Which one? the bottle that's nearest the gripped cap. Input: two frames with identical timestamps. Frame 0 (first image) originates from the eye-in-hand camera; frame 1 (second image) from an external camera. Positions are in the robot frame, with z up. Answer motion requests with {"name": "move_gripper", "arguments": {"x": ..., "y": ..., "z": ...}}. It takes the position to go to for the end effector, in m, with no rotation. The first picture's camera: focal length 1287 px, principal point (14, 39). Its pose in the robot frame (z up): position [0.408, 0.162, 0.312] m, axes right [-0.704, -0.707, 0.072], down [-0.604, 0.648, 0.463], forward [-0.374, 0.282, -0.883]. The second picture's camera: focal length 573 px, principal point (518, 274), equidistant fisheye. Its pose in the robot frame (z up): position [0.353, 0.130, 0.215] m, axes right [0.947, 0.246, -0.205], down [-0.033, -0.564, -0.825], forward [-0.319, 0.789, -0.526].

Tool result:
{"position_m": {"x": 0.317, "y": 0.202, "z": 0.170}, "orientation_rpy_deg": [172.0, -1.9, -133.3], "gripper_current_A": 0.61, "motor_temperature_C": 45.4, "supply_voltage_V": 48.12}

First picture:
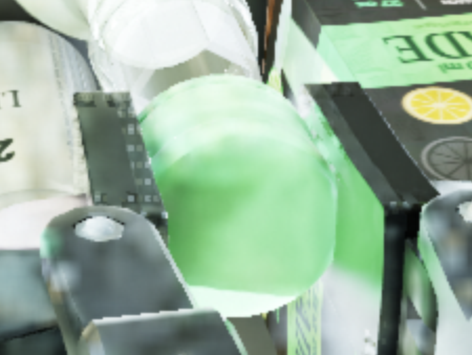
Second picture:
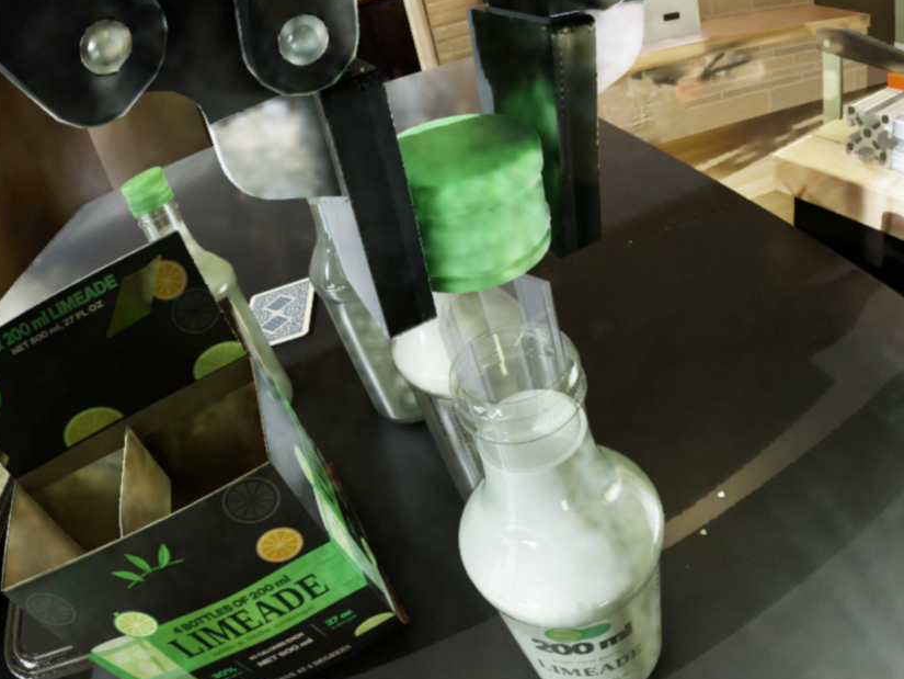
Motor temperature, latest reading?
45.4 C
